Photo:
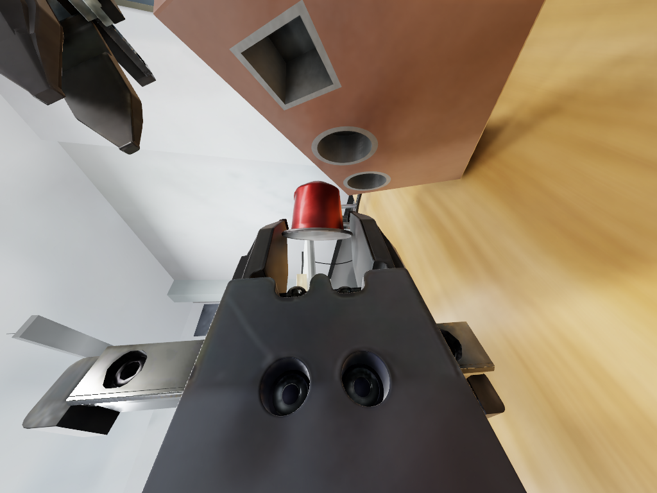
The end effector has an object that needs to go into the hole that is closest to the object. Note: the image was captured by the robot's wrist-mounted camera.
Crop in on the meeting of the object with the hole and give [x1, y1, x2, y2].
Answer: [250, 70, 430, 250]
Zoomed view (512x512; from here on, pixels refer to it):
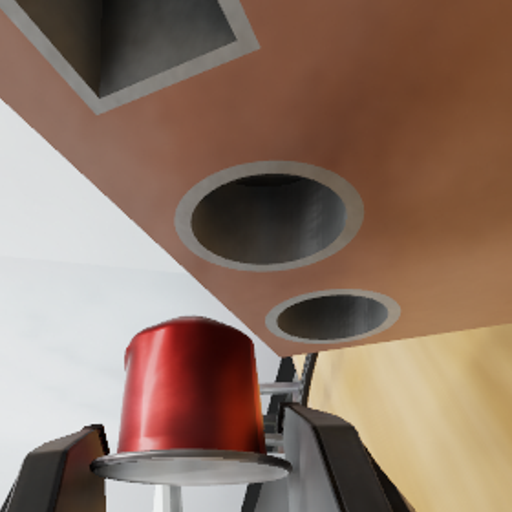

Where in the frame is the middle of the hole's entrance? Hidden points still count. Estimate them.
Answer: (267, 225)

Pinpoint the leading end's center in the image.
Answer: (192, 327)

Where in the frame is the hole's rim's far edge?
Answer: (263, 264)

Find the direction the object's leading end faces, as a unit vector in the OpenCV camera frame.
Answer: [0.00, -1.00, 0.08]

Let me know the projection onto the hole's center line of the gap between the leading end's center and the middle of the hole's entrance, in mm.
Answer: 17.4

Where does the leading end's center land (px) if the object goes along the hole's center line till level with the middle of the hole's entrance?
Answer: (193, 239)

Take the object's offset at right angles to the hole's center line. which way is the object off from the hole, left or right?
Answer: left

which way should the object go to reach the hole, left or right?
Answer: right

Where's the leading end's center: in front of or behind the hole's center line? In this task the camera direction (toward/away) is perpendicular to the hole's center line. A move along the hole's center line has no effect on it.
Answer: Behind

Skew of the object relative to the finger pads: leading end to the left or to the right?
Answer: Right
